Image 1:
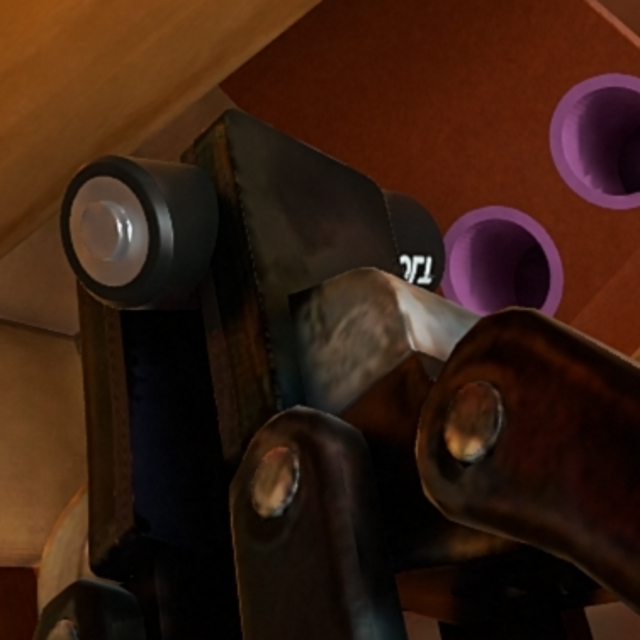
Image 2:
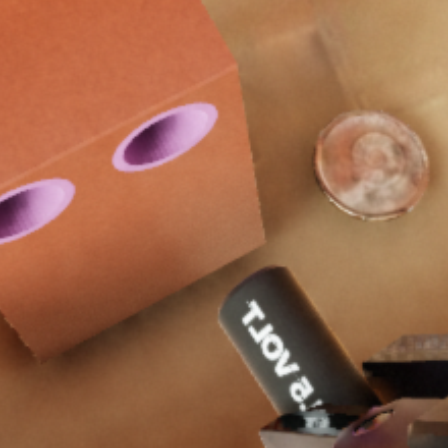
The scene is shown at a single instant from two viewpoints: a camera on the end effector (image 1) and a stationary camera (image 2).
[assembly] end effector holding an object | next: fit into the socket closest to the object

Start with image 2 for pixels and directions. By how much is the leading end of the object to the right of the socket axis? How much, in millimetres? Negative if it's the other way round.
0.3
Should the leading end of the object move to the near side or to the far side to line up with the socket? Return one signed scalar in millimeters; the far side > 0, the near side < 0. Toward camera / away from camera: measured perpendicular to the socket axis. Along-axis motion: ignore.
-0.1
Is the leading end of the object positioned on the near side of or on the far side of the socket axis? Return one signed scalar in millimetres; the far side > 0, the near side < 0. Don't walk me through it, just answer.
0.1
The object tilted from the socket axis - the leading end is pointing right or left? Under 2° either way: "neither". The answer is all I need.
left
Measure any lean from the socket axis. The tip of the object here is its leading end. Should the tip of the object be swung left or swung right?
It should be swung right.
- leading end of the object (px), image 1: x=401, y=248
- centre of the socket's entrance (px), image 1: x=499, y=272
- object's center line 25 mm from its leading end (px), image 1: x=269, y=242
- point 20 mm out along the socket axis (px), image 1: x=427, y=253
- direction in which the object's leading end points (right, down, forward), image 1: [0.57, 0.05, 0.82]
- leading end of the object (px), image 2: x=249, y=288
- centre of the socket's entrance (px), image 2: x=165, y=137
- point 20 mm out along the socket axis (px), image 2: x=228, y=254
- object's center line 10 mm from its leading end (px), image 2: x=290, y=345
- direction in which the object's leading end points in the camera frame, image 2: [-0.58, -0.72, 0.37]
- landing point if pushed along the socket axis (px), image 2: x=167, y=137
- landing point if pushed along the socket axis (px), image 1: x=497, y=273
